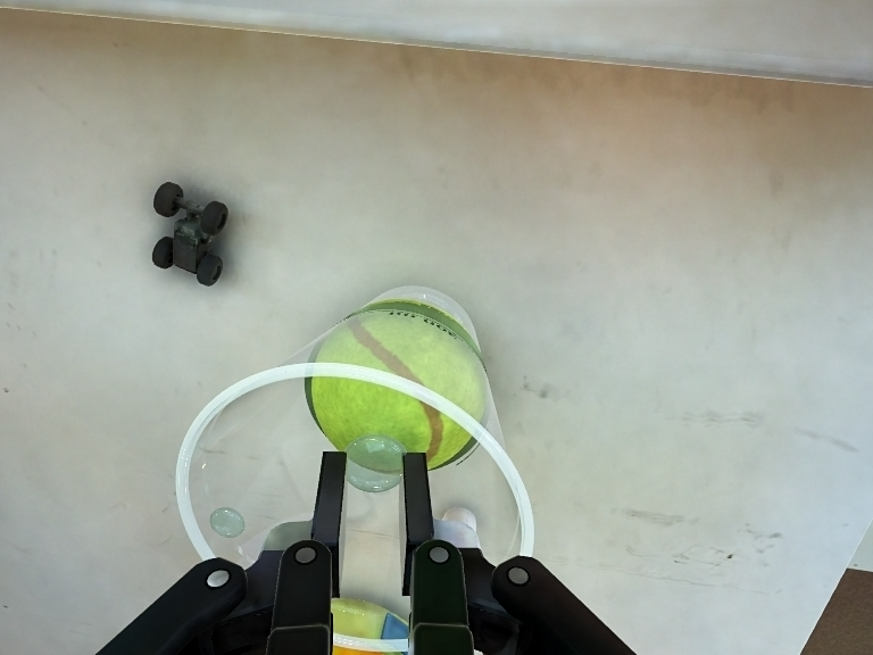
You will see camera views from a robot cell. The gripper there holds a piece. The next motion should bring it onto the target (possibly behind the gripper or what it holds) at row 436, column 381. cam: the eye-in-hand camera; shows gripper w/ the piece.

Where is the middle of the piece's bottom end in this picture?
[375, 457]
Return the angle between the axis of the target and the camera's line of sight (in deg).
37.9°
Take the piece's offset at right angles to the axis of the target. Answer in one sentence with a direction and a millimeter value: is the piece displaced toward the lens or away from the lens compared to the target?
It is displaced 2.1 mm away from the lens.
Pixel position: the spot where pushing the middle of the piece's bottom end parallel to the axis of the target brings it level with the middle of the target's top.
[381, 442]
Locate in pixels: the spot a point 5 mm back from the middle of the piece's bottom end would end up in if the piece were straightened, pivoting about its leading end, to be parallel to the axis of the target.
[371, 467]
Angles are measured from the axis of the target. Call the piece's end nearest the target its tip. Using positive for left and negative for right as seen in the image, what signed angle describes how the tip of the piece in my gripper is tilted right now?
11.7°
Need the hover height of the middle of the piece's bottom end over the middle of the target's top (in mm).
8.0 mm
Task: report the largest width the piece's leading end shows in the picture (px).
64 px
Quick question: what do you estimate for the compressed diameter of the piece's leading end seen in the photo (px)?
52 px
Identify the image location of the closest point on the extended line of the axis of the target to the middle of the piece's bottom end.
[376, 451]
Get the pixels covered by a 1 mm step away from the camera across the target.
2.5
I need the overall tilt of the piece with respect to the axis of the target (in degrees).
12.3°
